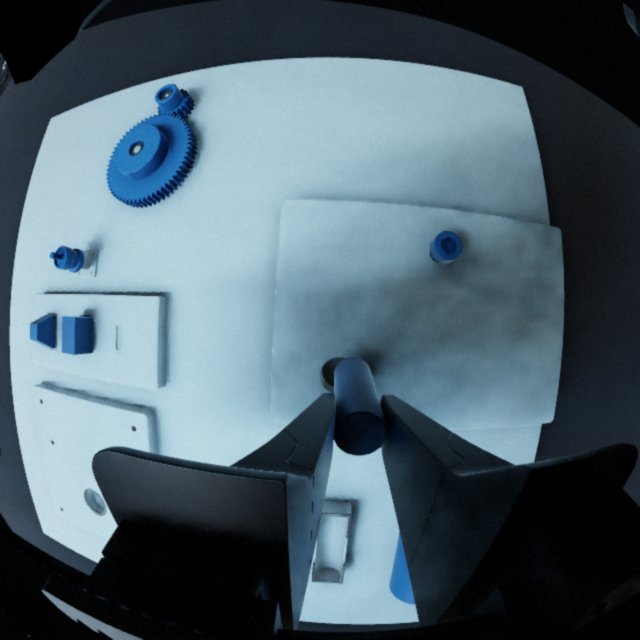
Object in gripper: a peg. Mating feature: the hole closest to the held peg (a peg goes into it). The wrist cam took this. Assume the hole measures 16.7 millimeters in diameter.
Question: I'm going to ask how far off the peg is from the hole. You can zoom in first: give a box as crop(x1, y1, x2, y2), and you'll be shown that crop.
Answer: crop(300, 310, 430, 440)
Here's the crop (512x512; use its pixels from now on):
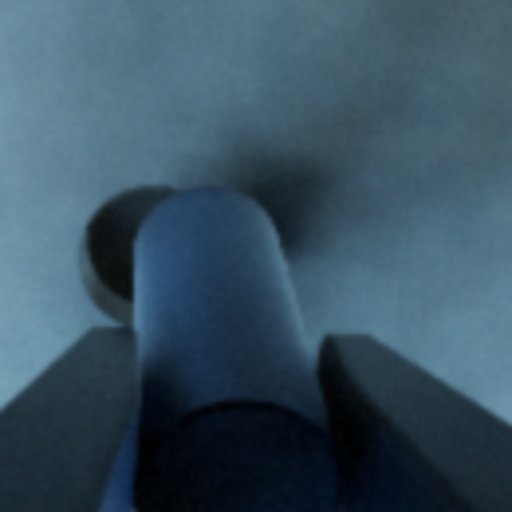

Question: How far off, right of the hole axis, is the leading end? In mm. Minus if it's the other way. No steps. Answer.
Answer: 5.9

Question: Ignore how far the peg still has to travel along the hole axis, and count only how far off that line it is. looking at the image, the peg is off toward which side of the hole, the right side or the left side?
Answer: the right side

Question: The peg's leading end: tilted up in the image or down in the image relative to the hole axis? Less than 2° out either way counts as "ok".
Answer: up

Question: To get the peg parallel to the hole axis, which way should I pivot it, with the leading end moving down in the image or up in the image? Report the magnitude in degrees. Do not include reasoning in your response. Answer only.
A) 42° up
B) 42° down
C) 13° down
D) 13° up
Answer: C

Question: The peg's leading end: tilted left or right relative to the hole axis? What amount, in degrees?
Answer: left, 1°

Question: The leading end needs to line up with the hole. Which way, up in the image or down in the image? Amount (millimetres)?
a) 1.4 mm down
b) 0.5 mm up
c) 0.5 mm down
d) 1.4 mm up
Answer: a

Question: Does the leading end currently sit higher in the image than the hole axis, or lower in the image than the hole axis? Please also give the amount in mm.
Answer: higher, 1.4 mm
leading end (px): [206, 252]
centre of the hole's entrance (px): [153, 259]
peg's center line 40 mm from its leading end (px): [230, 434]
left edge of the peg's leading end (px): [134, 252]
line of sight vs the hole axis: 10°
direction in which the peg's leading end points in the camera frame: [0.04, -0.22, 0.98]
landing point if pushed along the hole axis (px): [205, 247]
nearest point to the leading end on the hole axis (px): [153, 264]
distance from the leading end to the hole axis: 6.1 mm
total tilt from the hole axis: 13°
